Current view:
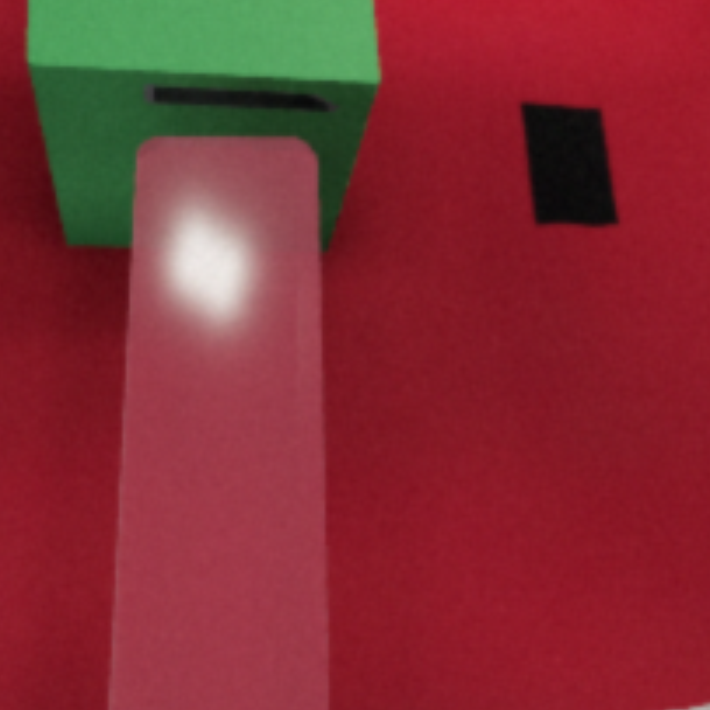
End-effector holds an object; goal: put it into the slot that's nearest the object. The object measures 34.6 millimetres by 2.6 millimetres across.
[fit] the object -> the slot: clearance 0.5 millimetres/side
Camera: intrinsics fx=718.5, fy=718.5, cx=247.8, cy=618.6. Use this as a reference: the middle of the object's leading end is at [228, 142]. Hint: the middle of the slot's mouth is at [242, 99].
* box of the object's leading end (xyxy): [143, 136, 308, 149]
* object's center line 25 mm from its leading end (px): [226, 253]
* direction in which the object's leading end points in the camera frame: [0.01, -0.97, 0.23]
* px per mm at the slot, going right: 4.9
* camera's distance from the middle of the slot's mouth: 17.9 cm
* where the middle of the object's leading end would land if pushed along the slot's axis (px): [225, 81]
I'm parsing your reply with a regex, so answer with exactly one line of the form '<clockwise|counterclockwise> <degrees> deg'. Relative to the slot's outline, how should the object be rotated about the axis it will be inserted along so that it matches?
clockwise 6 deg
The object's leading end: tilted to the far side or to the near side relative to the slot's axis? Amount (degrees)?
3 degrees to the far side
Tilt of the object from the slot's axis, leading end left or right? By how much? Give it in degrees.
3 degrees right
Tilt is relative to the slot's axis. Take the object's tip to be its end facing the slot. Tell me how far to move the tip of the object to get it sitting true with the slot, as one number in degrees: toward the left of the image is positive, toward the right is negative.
3°
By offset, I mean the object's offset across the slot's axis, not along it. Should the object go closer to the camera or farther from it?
Farther
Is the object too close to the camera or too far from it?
Too close
